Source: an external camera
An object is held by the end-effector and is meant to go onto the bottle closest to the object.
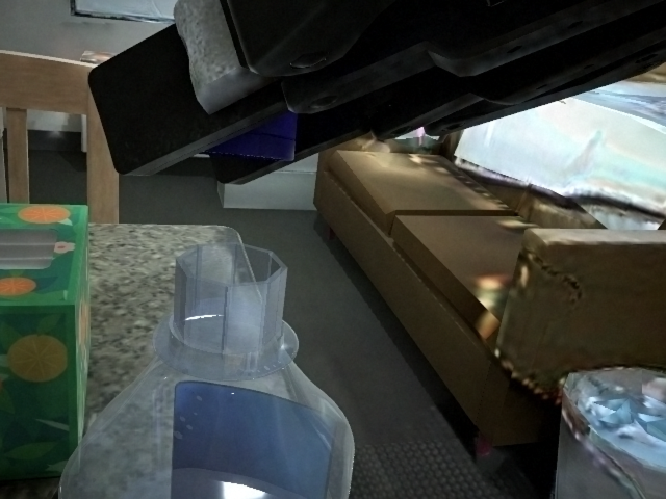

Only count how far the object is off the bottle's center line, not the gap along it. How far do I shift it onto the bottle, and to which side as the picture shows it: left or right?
3.4 mm to the right

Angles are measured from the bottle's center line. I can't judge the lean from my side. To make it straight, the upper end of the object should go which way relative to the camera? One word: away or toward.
toward

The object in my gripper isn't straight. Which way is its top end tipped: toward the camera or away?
Away from the camera.

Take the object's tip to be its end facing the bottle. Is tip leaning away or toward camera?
toward

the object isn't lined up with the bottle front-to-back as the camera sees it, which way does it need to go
forward, toward the camera

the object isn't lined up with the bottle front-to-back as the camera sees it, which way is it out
back, away from the camera
